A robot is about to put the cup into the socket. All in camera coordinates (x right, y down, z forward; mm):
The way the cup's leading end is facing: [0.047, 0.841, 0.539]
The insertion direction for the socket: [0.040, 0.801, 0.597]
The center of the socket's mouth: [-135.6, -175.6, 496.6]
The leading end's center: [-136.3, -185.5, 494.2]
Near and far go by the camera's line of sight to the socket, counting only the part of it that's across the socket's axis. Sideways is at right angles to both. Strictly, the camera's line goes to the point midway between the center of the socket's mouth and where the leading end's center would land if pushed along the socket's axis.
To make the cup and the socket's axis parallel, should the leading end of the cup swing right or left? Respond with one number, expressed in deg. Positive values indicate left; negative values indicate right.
-1

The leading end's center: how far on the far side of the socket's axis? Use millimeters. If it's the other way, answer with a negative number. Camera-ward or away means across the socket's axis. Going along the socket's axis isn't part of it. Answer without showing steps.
3.9

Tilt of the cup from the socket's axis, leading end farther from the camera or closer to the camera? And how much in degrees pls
4° closer
